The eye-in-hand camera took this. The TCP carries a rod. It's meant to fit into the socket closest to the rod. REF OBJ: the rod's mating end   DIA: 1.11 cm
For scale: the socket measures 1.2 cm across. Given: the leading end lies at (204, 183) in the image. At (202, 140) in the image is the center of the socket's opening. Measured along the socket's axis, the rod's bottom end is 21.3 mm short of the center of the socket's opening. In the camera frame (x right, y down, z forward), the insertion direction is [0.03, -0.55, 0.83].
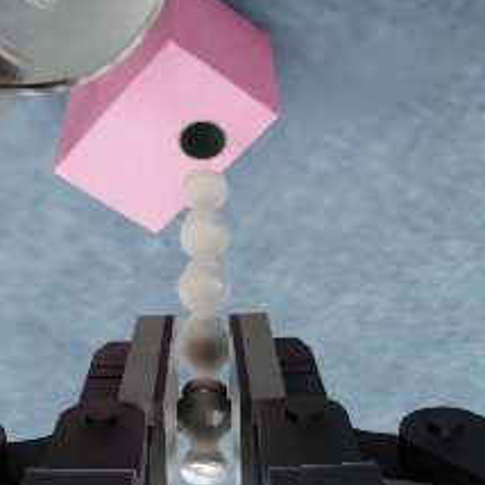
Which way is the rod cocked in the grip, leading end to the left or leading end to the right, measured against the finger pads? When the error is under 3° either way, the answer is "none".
none
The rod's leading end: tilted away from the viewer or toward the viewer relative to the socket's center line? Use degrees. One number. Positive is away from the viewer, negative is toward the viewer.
-1
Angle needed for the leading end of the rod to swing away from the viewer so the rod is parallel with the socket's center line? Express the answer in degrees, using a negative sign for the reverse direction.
1
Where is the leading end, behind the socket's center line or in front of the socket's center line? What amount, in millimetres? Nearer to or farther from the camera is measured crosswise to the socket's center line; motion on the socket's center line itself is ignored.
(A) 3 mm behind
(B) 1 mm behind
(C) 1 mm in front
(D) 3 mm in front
D
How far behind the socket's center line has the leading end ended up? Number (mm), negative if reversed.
-3
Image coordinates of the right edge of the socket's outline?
(225, 140)
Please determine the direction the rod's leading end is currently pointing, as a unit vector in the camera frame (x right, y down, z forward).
[0.02, -0.57, 0.82]
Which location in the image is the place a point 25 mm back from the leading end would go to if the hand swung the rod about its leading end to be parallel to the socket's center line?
(203, 256)
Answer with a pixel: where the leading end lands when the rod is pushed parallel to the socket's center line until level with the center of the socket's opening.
(204, 132)
